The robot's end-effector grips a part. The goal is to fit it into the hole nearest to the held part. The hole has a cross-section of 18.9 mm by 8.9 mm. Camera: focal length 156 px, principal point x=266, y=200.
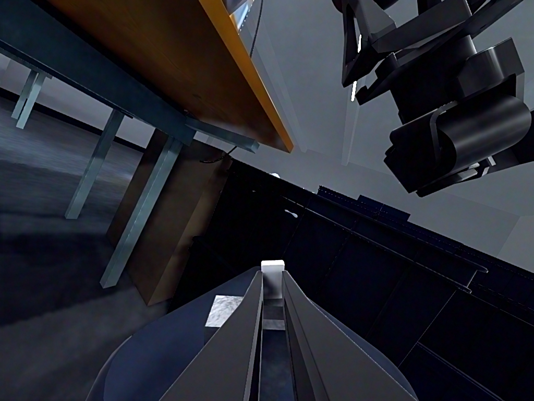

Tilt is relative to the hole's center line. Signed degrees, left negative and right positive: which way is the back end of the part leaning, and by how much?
-5°
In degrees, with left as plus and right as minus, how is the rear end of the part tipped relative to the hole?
+5°
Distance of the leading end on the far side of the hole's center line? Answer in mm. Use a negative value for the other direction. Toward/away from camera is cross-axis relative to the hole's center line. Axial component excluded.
10
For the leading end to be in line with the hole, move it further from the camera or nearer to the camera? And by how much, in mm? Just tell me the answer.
nearer, 10 mm
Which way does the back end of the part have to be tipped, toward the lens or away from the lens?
Away from the lens
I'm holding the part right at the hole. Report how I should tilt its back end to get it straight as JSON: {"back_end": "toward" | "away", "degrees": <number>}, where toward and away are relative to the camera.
{"back_end": "away", "degrees": 6}
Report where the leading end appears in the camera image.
x=272, y=295
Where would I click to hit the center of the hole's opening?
x=272, y=312
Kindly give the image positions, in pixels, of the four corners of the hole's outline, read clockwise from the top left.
x=257, y=305, x=286, y=306, x=288, y=320, x=256, y=318
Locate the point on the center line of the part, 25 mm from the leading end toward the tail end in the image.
x=272, y=266
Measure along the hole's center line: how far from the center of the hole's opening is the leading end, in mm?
3 mm
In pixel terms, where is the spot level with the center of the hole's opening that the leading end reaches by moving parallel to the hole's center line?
x=272, y=299
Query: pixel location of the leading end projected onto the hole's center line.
x=272, y=309
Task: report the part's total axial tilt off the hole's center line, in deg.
8°
